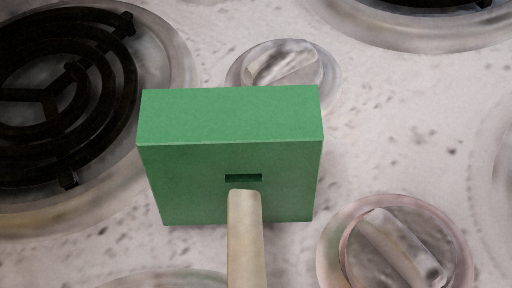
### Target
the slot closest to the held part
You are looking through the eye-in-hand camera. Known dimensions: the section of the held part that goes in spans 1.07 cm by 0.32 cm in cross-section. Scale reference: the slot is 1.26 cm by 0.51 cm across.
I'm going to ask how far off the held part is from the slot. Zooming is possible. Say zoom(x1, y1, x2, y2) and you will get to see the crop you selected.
zoom(150, 128, 310, 288)
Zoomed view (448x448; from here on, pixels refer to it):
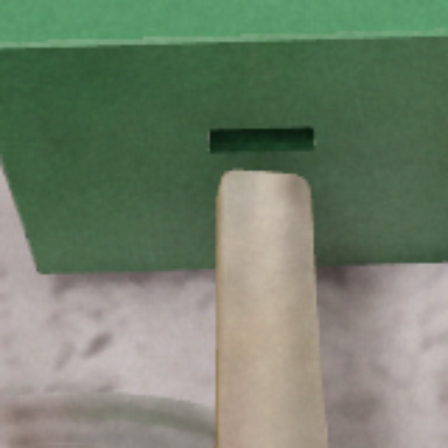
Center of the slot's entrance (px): (261, 140)
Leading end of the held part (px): (263, 178)
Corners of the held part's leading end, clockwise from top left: (221, 169), (310, 174), (305, 186), (217, 181)
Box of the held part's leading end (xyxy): [217, 169, 310, 186]
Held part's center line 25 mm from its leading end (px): (263, 389)
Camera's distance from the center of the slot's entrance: 18.2 cm
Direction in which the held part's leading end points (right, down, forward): [-0.01, -0.85, 0.52]
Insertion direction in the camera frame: [-0.02, -0.81, 0.58]
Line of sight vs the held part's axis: 64°
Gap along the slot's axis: 7 mm
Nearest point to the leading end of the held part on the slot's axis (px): (261, 188)
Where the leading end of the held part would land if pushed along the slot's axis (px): (263, 129)
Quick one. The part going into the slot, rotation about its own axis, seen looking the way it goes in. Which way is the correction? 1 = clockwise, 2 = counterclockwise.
2
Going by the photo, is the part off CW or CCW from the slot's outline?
It's off 10° CW.
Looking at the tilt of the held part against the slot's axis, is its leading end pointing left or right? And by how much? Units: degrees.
Right, 1°
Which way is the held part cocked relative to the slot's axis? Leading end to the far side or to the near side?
Near side
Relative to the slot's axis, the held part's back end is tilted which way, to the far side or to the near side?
Far side
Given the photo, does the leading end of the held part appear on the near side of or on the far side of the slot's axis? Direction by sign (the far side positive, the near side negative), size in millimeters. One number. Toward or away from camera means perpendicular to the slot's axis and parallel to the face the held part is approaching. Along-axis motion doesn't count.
-2
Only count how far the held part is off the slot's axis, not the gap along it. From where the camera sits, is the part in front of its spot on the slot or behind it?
in front
